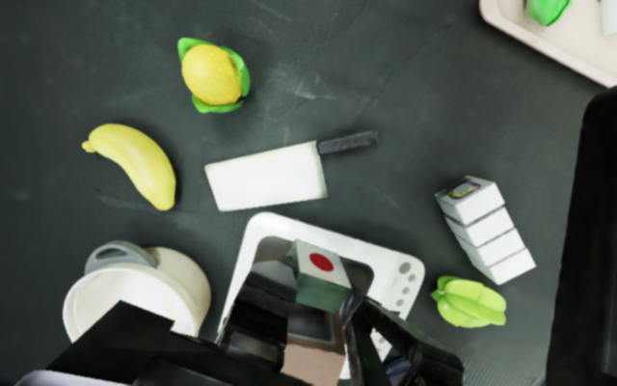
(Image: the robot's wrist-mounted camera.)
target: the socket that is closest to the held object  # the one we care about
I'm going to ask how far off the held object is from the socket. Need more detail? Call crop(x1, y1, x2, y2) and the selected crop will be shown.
crop(200, 226, 360, 386)
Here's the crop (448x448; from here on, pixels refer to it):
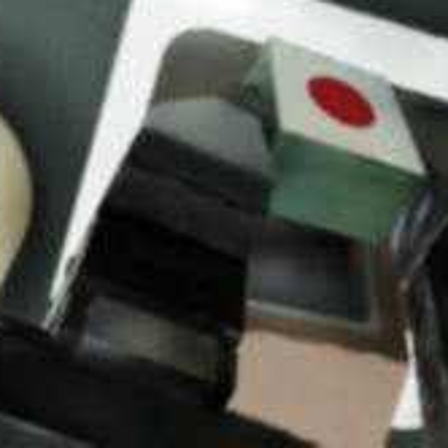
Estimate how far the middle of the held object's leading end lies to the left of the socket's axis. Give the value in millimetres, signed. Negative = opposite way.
+4.5
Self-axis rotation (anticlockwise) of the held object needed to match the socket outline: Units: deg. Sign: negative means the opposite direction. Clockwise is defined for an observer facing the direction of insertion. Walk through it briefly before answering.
Across its leading end, its midline runs from (233, 147) to (366, 189)
Matched to the socket, that would run from (233, 139) to (368, 198)
So it's rolled about 9° anticlockwise
Answer: -9
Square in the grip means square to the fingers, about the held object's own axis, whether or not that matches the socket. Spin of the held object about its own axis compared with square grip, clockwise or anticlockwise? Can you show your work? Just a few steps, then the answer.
Across its leading end, its midline runs from (233, 147) to (366, 189)
Square in the fingers, that would run from (233, 139) to (368, 197)
So it's rolled about 9° anticlockwise
Answer: Anticlockwise
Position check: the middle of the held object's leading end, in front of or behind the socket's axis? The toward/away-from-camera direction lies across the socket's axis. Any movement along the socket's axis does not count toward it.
In front
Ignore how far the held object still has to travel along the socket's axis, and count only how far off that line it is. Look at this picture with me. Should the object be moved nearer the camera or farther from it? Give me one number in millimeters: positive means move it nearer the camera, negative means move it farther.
-9.1 mm
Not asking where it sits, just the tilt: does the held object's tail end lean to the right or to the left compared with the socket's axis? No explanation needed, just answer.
Right
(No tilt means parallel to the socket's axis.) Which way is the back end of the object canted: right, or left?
It's canted right.
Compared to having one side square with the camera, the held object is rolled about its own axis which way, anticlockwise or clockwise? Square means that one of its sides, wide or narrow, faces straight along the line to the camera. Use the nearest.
Anticlockwise
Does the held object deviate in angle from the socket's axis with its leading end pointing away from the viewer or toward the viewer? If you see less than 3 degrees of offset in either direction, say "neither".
neither
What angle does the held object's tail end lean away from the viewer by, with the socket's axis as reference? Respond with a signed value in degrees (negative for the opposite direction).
-1
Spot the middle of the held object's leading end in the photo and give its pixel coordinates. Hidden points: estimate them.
(301, 168)
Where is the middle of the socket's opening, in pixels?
(296, 250)
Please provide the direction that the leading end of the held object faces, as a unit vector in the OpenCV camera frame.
[-0.44, 0.86, 0.26]
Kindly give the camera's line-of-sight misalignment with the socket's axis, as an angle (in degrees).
50 degrees
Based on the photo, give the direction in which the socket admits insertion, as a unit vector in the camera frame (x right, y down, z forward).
[-0.24, 0.94, 0.23]
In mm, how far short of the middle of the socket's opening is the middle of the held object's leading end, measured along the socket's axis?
30.6 mm
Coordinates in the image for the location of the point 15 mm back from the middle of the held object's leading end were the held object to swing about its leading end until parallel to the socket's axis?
(316, 116)
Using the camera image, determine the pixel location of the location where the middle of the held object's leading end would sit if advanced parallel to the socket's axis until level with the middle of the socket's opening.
(273, 269)
